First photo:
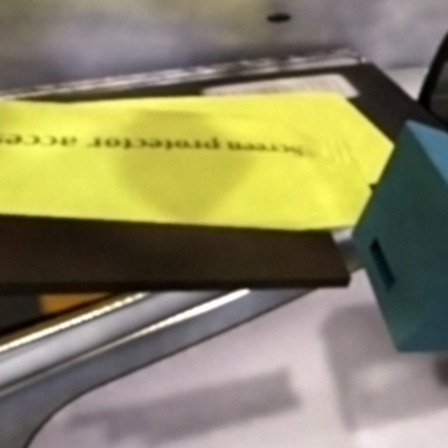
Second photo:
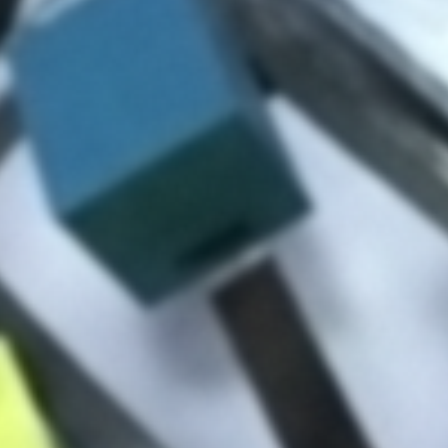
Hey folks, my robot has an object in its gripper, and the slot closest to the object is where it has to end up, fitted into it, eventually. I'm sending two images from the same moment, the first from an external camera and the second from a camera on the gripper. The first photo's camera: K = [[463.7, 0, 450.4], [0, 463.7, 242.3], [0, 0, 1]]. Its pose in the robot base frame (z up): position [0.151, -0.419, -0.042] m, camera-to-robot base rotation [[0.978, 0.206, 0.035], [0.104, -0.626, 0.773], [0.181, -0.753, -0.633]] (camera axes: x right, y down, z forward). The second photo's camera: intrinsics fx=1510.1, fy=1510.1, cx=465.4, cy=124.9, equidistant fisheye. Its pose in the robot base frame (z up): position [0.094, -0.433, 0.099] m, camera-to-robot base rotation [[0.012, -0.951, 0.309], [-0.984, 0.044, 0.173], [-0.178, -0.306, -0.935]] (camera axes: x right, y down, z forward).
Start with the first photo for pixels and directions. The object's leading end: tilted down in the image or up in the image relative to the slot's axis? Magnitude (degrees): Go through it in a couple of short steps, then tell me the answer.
Leading end at (340, 258)
30 mm back along its center line: (101, 256)
If it were straight, that would be at (103, 231)
The difference has a component of 24.6 px down in the image
At about 8.48 px/mm, that's 24.6 / 8.48 = 2.9 mm
Its tail end leans asin(2.9 / 30) = 6° that way, so its leading end points up in the image
Answer: Up, 6 degrees
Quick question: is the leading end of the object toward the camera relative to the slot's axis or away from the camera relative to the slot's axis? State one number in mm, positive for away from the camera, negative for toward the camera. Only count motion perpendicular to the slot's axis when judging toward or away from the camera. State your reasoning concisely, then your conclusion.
The first photo: leading end at (340, 258), slot at (381, 264)
The second photo: leading end at (240, 274), slot at (212, 246)
Let g be the gap along the axis, d the offset away from the first photo's camera, and s the offset downward in the first photo
s ≈ -0.1 mm
In the first photo it looks 6.4 mm out along the axis: 0.88 g + 0.48 d = 6.4
In the second photo it looks 2.2 mm across the axis (right is positive): -0.6 d + 0.8 s = 2.2
Solving: g = 9.3 mm, d = -3.8 mm
Answer: -3.8
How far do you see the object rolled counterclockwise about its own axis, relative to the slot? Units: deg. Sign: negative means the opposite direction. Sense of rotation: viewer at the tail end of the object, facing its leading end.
-2
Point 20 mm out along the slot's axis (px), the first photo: (263, 250)
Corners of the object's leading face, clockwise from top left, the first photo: (334, 231), (352, 278), (347, 287), (330, 241)
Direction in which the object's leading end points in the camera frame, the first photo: [0.81, 0.03, 0.58]
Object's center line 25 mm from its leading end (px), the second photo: (313, 418)
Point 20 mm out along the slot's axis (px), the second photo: (254, 351)
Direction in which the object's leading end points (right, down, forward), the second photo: [-0.45, -0.69, 0.57]
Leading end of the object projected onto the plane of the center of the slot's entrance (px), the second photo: (221, 226)
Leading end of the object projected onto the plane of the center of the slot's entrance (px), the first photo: (392, 264)
